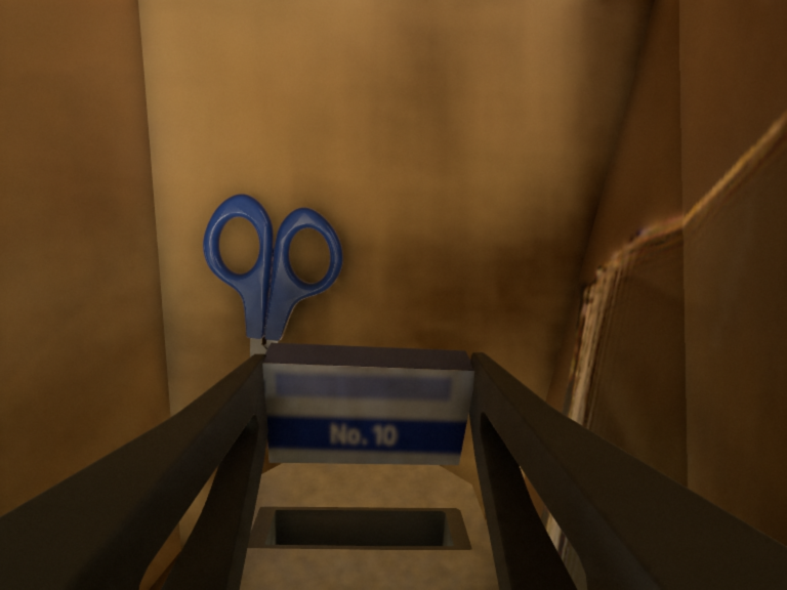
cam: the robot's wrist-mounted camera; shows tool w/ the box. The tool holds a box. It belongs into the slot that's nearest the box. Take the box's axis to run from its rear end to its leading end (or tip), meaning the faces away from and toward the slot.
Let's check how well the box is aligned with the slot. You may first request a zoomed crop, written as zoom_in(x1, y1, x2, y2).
zoom_in(200, 260, 530, 590)
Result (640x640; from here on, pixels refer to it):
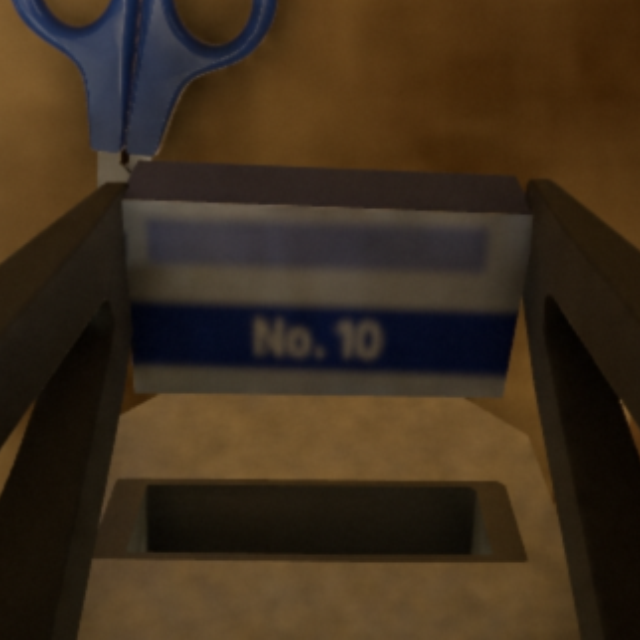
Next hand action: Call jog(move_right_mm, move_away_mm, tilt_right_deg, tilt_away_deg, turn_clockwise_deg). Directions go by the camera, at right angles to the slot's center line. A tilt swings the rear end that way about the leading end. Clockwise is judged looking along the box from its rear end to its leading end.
jog(-0.4, 3.2, 0, 4, 0)
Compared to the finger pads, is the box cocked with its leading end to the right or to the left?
left
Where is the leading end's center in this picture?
(321, 368)
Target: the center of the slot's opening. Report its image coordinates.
(312, 518)
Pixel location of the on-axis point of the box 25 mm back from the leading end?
(330, 202)
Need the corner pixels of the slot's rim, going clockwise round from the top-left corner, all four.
(146, 484), (475, 486), (492, 555), (125, 554)
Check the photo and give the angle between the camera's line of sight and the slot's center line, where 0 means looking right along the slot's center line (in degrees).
51°
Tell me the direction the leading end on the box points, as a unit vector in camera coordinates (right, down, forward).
[-0.06, 0.96, 0.27]
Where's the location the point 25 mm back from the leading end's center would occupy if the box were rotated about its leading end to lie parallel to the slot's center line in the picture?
(329, 197)
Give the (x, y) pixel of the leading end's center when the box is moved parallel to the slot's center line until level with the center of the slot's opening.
(314, 533)
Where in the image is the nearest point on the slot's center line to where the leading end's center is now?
(319, 356)
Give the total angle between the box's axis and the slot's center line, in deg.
5°
